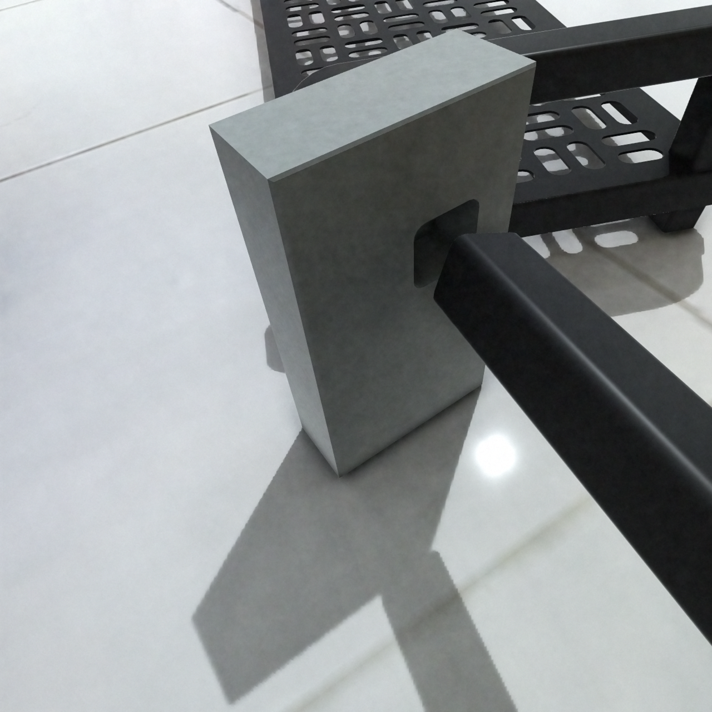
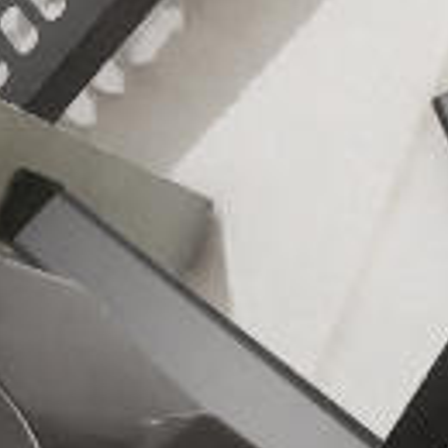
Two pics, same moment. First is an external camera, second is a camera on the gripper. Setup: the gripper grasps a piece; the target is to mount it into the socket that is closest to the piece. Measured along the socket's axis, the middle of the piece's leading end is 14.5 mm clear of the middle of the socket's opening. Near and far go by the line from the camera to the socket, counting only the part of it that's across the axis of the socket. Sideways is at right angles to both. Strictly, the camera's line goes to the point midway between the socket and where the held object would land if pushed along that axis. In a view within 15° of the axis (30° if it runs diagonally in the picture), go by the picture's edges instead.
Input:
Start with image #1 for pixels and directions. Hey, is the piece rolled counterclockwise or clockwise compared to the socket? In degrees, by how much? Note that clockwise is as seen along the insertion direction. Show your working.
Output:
Across its leading end, its midline runs from (461, 300) to (488, 231)
Matched to the socket, that would run from (472, 297) to (476, 234)
So it's rolled about 19° clockwise
Answer: Clockwise, 19 degrees
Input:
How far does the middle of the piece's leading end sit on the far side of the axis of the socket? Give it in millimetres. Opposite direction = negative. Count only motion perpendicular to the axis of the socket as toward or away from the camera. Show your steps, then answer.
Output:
Image #1: leading end at (474, 267), socket at (446, 245)
Image #2: leading end at (53, 235), socket at (27, 213)
Let g be the gap along the axis, d the offset away from image #1's camera, and s the offset downward in image #1
s ≈ 0.1 mm
In image #1 it looks 10.0 mm out along the axis: 0.82 g + 0.57 d = 10.0
In image #2 it looks 2.4 mm across the axis (down is positive): -0.69 d + 0.73 s = 2.4
Solving: g = 14.5 mm, d = -3.4 mm
Answer: -3.4
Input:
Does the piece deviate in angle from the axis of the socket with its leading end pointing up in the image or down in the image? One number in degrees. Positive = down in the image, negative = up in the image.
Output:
-7
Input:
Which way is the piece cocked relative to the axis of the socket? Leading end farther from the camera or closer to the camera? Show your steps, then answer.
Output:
If it were straight, the piece would be seen about 59° from end-on
It's seen about 50° from end-on
Its rear end leans 59 - 50 = 9° closer to the camera, so its leading end points farther from the camera
Answer: Farther
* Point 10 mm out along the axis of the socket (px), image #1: (468, 262)
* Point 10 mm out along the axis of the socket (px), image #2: (51, 224)
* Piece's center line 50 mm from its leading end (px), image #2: (170, 336)
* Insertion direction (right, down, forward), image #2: [-0.76, -0.25, 0.61]
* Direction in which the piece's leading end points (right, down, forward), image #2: [-0.64, -0.41, 0.66]
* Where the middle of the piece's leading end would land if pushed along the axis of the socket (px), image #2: (19, 219)
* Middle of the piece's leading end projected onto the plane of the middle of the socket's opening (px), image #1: (440, 241)
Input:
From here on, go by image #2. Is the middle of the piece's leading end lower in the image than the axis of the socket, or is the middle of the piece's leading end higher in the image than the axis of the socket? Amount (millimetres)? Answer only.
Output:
Lower, 2.4 mm
